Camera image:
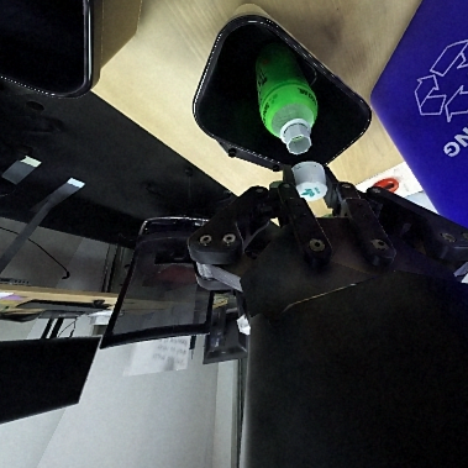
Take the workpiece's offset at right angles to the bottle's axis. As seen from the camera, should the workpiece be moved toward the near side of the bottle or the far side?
near
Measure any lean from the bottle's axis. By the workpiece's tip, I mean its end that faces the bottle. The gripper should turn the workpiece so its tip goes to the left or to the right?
So the tip goes to the left.
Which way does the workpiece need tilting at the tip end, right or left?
Left
